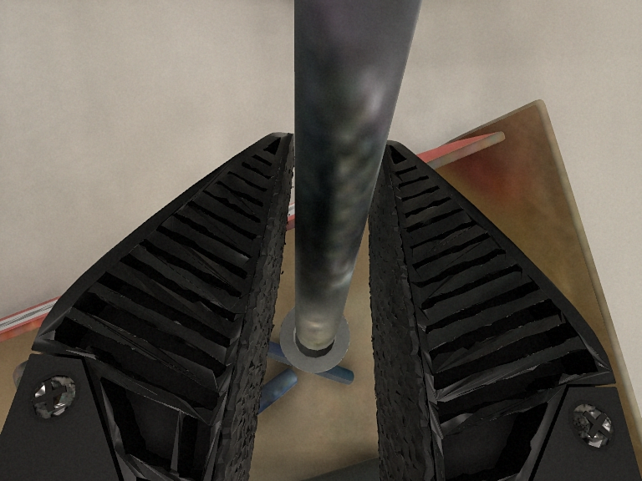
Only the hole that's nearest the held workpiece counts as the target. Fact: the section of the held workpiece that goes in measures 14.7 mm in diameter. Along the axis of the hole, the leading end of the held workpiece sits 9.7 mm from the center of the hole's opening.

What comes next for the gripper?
Swing the held workpiece's back end 2.6° to the left and 17.4° toward the bottom of the picture, pivoting on its leading end. Then guide it straight in.
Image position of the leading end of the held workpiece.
x=316, y=332
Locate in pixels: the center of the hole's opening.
x=314, y=335
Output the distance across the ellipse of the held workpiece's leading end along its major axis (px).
39
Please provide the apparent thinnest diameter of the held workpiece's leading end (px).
37
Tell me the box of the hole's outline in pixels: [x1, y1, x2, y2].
[293, 313, 336, 357]
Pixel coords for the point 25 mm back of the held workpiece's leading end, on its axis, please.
x=320, y=298
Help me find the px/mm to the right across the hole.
2.7
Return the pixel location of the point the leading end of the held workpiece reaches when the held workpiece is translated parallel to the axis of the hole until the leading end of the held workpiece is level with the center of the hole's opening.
x=316, y=334
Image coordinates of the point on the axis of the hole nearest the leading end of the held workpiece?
x=314, y=333
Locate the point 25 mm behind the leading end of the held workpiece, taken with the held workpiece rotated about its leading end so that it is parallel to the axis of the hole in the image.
x=316, y=325
